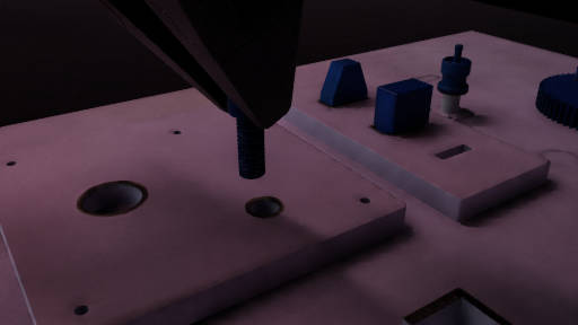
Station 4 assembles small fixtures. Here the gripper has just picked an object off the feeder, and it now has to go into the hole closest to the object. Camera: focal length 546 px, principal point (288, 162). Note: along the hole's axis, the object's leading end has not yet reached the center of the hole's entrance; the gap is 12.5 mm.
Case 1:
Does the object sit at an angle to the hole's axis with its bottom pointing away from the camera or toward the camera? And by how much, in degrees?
away, 1°
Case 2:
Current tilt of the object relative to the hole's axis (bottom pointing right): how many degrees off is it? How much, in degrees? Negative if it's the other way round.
0
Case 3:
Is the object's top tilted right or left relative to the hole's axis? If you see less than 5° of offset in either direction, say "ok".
ok
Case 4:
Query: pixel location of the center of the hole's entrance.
(264, 206)
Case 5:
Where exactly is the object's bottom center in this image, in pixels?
(252, 172)
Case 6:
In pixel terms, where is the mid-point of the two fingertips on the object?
(252, 112)
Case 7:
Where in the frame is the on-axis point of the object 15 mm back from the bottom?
(250, 127)
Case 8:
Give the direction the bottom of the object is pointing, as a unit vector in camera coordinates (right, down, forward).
[0.00, 0.88, 0.47]
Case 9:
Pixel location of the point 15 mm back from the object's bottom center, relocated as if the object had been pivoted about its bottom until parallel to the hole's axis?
(250, 127)
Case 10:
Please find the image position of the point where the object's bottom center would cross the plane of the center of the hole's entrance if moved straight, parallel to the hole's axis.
(253, 208)
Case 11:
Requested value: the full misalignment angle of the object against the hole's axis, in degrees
1°
